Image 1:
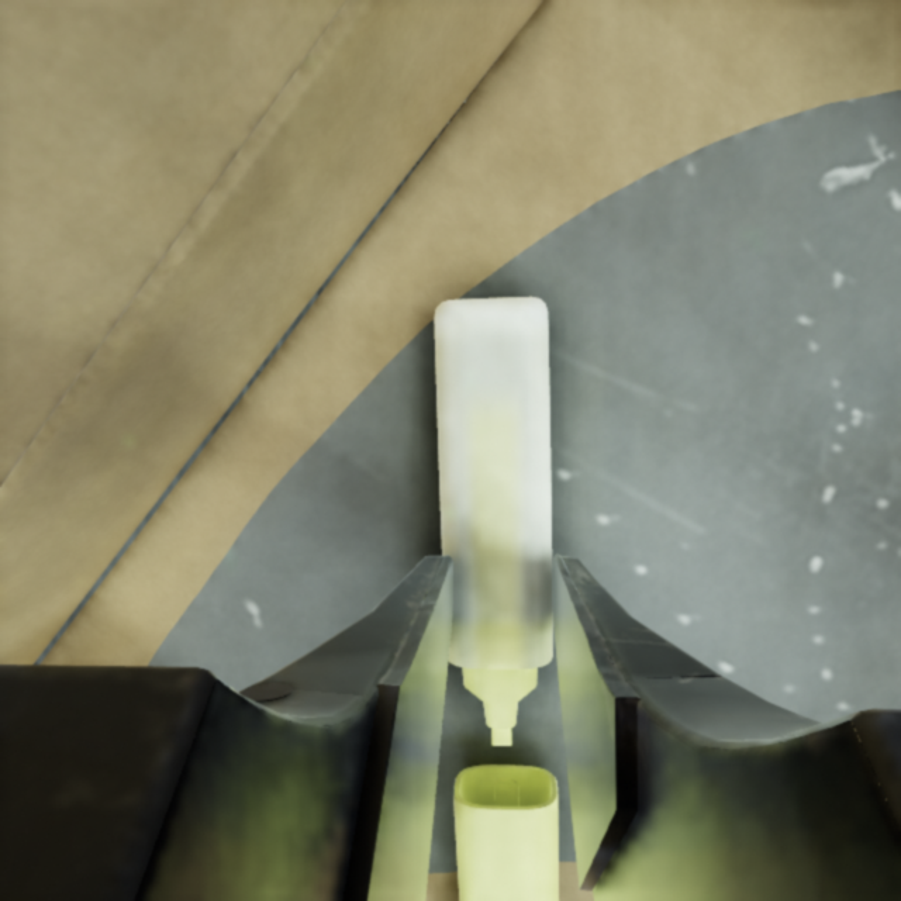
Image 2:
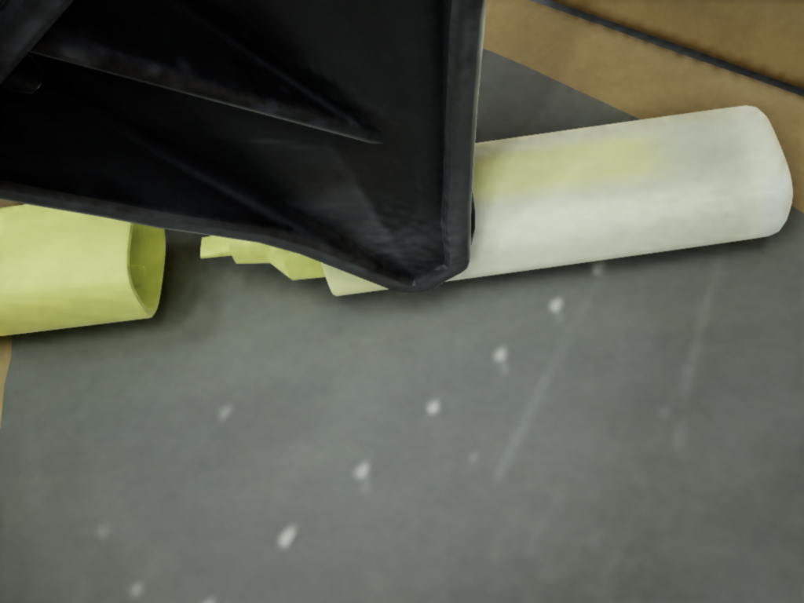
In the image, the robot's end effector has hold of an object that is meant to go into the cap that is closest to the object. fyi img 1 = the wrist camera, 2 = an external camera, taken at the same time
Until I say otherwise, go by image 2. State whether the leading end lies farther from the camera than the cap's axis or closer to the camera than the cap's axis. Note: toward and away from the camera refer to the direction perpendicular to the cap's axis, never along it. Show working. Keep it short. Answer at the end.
Image 2: leading end at (201, 248), cap at (147, 251)
Image 1: leading end at (501, 744), cap at (505, 786)
Let g be the gap along the axis, d the offset away from image 2's camera, and s the offset downward in image 2
s ≈ 0.6 mm
In image 2 it looks 9.4 mm out along the axis: 0.94 g + 0.34 d = 9.4
In image 1 it looks -0.5 mm across the axis (right is positive): -0.64 d + 0.77 s = -0.5
Solving: g = 9.5 mm, d = 1.5 mm
Answer: farther

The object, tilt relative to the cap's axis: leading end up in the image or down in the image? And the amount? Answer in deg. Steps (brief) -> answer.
Leading end at (201, 248)
50 mm back along its center line: (479, 209)
If it were straight, that would be at (479, 210)
The difference has a component of 1.6 px up in the image
At about 5.76 px/mm, that's 1.6 / 5.76 = 0.3 mm
Its tail end leans asin(0.3 / 50) = 0° that way
Answer: 0°

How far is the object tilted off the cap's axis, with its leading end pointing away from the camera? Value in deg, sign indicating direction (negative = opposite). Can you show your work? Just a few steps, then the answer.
If it were straight, the object would be seen about 74° from end-on
It's seen about 72° from end-on
Its tail end leans 74 - 72 = 2° closer to the camera, so its leading end points farther from the camera
Answer: +2
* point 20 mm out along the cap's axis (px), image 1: (502, 705)
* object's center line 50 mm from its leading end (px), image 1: (496, 535)
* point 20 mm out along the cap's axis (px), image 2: (257, 236)
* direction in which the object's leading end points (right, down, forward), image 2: [-0.99, 0.13, 0.10]
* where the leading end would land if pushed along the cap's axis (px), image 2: (151, 254)
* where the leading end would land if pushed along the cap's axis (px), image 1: (503, 781)

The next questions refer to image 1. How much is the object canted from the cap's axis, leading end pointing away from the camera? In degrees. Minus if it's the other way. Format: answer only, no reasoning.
+1

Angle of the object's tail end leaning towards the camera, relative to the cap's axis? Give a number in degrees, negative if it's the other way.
+1
